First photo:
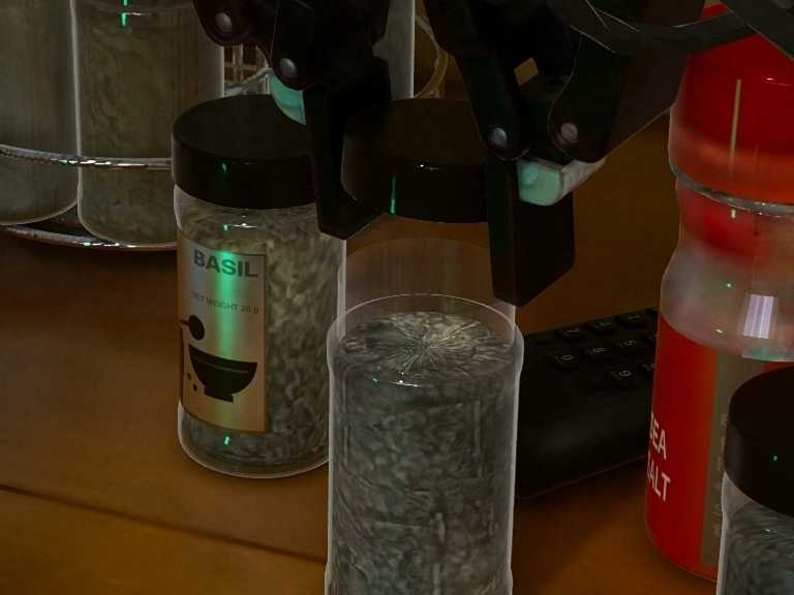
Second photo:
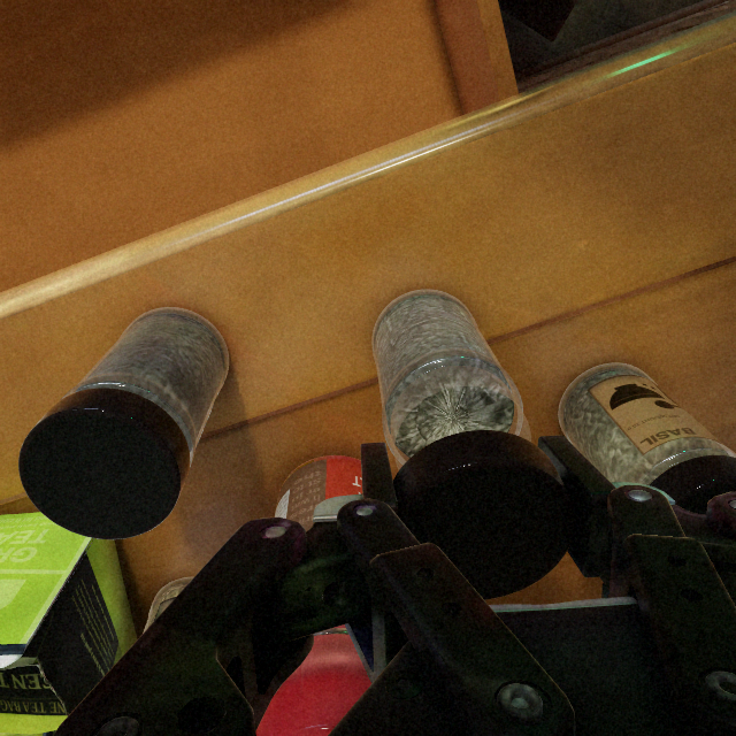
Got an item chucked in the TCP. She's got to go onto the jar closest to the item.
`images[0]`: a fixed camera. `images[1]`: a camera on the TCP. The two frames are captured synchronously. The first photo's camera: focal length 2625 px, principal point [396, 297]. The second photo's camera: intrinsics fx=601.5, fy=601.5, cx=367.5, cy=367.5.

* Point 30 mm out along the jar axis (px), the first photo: [429, 212]
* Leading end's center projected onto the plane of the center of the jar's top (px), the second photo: [449, 432]
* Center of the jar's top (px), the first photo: [425, 333]
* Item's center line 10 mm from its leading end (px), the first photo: [446, 142]

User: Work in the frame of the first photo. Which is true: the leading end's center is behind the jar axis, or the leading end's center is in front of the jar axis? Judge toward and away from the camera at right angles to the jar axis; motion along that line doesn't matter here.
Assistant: Behind

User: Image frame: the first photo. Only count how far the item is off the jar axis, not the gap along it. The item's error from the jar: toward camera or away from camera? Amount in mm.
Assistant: Away from camera, 2 mm.
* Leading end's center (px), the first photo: [442, 185]
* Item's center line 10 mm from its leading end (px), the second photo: [481, 528]
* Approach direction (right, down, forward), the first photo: [-0.02, 0.90, 0.44]
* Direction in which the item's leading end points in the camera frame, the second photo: [-0.05, -0.47, 0.88]

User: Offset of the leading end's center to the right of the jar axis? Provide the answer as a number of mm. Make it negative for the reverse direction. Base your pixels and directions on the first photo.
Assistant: 3

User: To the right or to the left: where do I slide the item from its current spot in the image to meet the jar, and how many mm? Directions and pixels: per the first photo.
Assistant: To the left, 3 mm

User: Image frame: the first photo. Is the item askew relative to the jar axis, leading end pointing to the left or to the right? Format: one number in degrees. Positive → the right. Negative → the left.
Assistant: -3

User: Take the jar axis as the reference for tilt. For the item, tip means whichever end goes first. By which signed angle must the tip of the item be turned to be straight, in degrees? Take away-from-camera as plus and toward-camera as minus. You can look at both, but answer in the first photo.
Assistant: +3°

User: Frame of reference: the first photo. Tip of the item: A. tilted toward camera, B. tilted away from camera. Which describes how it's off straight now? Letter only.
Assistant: A
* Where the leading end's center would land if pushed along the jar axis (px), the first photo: [438, 330]
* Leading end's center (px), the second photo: [473, 501]
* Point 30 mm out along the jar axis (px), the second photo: [474, 479]
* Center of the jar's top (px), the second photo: [454, 423]

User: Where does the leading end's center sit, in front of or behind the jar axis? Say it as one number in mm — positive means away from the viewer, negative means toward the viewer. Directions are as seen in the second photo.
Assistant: 2

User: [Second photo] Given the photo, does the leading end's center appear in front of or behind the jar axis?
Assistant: Behind

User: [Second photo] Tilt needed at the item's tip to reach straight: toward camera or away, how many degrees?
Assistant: Away, 4°

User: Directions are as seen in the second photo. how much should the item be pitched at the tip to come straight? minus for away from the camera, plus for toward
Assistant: -4°
